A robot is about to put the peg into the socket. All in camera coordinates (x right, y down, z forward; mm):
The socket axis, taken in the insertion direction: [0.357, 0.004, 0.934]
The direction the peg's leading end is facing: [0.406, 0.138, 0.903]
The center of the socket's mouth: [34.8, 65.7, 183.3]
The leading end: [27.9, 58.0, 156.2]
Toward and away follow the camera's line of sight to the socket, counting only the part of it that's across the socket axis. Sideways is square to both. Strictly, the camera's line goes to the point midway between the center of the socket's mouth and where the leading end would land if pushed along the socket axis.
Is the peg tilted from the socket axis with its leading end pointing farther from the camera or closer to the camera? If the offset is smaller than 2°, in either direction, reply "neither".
farther
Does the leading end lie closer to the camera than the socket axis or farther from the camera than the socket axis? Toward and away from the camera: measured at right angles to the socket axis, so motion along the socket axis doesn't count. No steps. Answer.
closer
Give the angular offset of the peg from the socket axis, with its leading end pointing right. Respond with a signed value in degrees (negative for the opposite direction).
6
